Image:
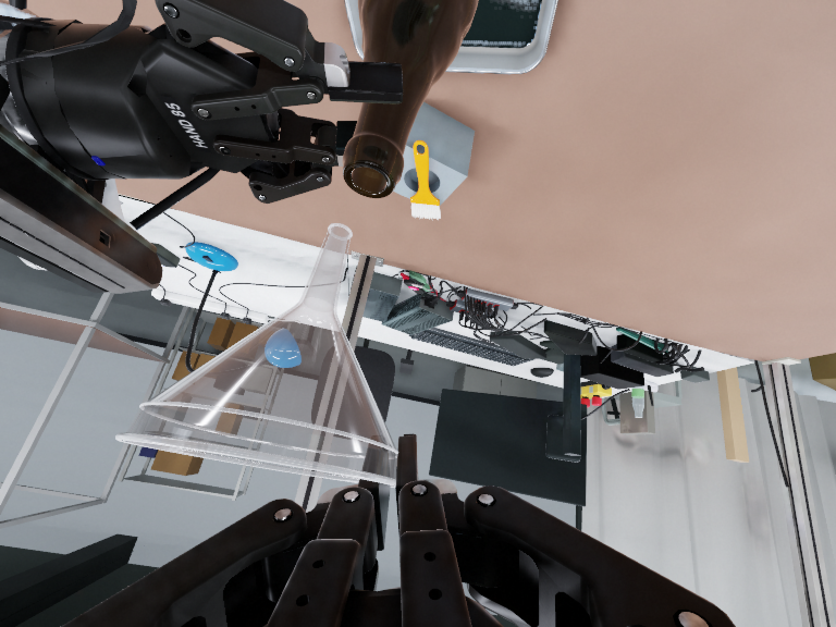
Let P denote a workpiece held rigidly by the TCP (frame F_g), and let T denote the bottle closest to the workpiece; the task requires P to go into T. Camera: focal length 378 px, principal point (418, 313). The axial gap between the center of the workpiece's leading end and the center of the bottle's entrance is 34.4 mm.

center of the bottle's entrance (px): (368, 181)
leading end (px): (340, 230)
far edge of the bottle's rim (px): (365, 192)
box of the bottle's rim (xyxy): [350, 167, 386, 193]
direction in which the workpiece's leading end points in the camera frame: [0.15, -0.89, 0.44]
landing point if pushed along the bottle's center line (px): (356, 176)
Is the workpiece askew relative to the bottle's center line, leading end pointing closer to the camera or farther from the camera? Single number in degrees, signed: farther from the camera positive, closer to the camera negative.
5
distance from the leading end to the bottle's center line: 7 mm
